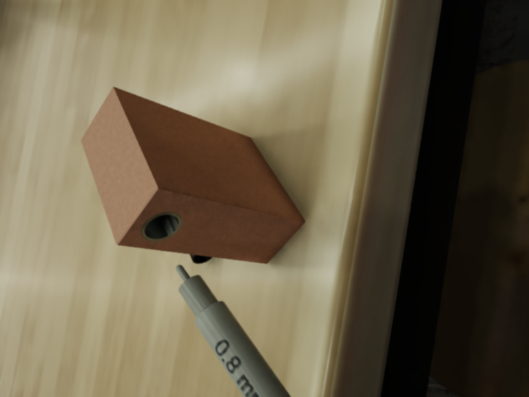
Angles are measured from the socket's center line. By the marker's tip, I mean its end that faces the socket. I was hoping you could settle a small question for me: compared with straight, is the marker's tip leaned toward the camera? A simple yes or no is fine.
Yes
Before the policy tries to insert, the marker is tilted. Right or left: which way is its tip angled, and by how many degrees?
Left, 10 degrees
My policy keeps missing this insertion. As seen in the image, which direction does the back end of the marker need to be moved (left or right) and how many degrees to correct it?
Left, 10 degrees
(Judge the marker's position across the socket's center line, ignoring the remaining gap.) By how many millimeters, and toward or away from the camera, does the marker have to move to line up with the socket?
2.4 mm toward the camera.
